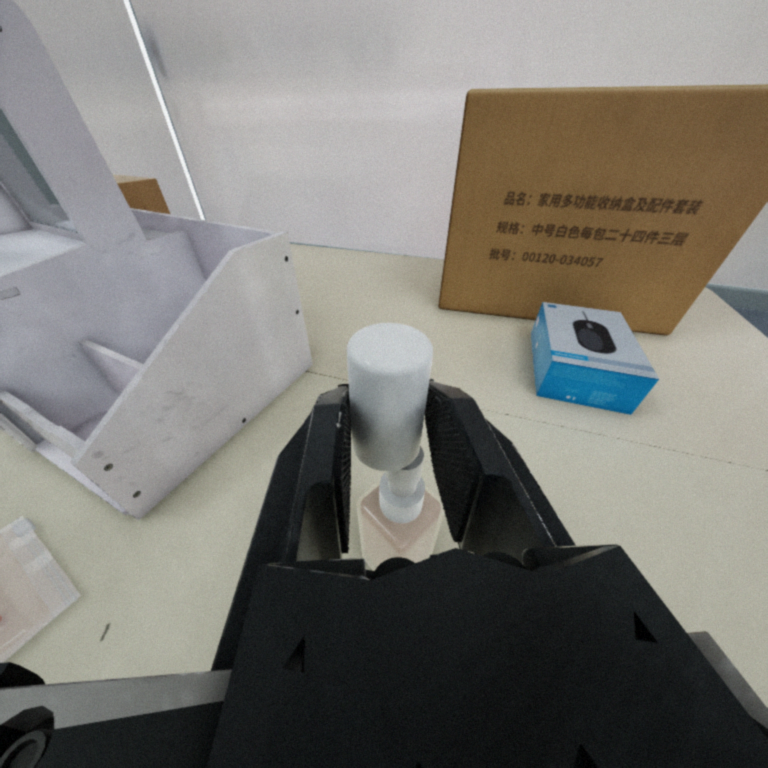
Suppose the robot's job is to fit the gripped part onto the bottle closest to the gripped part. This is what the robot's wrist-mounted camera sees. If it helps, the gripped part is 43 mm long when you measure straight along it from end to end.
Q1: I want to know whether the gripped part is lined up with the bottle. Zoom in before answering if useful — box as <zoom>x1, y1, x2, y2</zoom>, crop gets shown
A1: <zoom>280, 330, 480, 530</zoom>
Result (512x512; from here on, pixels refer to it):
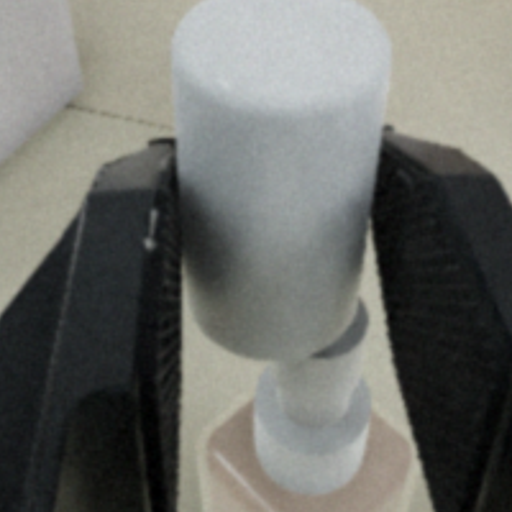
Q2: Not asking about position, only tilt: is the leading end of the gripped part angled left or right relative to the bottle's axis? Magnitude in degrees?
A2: Left, 1 degree
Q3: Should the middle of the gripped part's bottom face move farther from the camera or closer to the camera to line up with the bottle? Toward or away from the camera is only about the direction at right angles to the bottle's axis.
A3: Farther
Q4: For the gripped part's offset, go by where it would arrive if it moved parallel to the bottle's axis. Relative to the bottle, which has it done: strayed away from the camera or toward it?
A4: toward
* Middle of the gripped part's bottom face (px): (271, 287)
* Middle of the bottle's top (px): (320, 312)
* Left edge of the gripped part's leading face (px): (186, 282)
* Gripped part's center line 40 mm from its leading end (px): (281, 50)
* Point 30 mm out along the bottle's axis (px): (332, 163)
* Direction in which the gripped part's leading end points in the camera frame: [-0.02, 0.75, 0.66]
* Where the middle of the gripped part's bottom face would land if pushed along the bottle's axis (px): (271, 320)
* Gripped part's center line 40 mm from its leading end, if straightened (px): (275, 49)
